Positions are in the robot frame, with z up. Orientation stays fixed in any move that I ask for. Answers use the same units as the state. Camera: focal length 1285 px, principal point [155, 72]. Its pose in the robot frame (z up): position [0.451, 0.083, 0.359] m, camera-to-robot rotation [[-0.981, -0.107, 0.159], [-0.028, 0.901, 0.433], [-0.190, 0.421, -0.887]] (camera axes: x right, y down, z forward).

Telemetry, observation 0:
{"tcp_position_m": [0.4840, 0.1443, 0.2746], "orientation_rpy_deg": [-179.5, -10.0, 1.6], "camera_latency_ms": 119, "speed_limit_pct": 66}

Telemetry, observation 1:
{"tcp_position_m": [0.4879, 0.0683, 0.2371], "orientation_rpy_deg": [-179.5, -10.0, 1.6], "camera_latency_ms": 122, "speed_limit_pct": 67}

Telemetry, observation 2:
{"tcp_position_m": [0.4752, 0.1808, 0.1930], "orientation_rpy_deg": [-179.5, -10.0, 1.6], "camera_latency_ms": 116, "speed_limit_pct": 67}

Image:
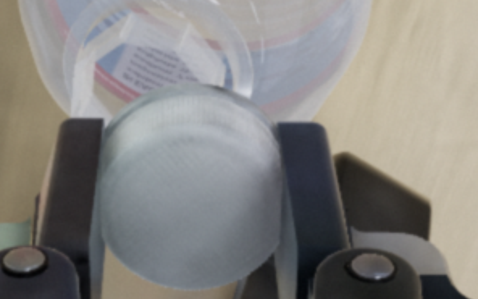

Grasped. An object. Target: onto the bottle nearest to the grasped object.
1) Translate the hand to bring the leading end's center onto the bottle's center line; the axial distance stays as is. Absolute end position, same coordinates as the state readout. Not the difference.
[0.4836, 0.1732, 0.1930]
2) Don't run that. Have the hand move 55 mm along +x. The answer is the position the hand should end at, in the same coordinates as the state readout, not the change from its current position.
[0.5302, 0.1808, 0.1930]
